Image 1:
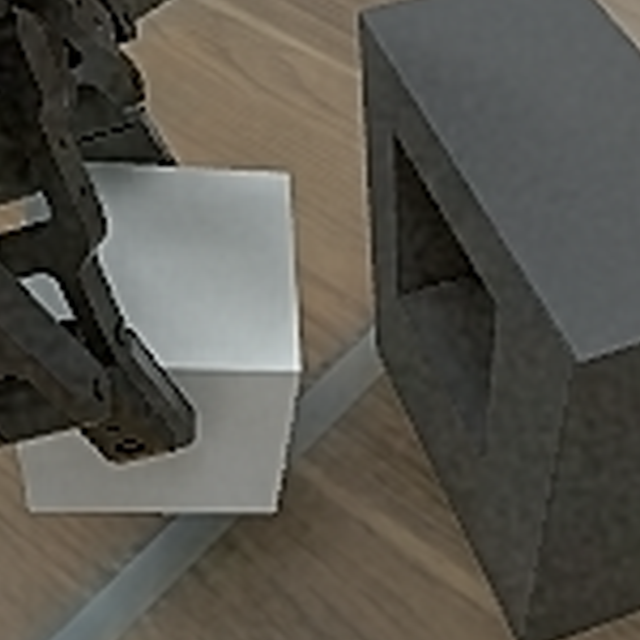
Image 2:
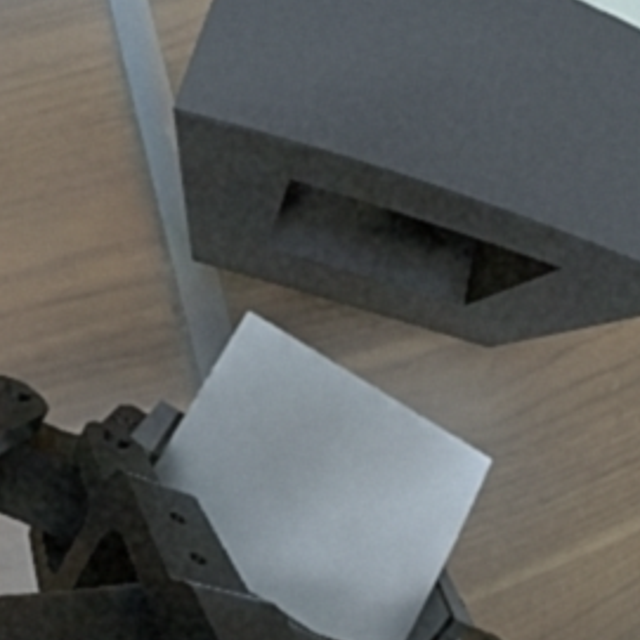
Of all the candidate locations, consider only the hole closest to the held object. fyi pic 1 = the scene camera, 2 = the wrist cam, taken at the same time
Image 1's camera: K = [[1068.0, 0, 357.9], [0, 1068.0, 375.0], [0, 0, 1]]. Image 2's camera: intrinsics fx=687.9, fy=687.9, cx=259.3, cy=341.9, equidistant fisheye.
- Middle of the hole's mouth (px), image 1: (439, 300)
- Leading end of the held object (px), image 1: (282, 347)
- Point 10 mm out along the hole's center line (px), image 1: (405, 310)
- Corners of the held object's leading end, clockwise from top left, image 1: (289, 172), (301, 370), (275, 513), (268, 329)
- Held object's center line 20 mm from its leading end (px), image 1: (207, 344)
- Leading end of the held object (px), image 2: (333, 409)
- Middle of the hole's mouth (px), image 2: (394, 254)
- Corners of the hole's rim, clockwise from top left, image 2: (289, 178), (562, 268), (463, 306), (265, 246)
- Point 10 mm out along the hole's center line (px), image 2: (386, 290)
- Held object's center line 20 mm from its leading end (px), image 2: (298, 475)
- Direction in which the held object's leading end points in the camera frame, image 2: [0.48, -0.82, 0.30]
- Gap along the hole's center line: 43.8 mm
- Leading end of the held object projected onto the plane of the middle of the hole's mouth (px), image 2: (374, 253)
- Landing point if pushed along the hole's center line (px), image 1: (432, 300)

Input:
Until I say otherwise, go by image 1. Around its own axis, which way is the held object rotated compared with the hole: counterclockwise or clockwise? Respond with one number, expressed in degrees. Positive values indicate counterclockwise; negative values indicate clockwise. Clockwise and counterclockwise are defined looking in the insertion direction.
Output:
-3

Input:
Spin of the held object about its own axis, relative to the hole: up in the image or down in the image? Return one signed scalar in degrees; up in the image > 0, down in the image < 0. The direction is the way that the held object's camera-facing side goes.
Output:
-3

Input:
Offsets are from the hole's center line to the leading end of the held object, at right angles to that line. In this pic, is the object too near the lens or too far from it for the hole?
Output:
Too far

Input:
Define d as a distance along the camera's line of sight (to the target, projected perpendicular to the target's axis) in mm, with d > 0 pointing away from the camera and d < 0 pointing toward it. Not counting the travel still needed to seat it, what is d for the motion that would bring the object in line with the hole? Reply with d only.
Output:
-6.7

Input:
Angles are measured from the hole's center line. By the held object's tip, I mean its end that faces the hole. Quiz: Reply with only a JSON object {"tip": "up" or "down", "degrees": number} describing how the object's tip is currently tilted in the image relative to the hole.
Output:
{"tip": "down", "degrees": 19}

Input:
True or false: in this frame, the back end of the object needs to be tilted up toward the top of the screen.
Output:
False

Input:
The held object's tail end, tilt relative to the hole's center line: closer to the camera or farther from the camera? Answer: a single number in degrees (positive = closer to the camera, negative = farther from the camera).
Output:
0

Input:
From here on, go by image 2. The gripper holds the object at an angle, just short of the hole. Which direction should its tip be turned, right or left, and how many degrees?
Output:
Left, 12 degrees
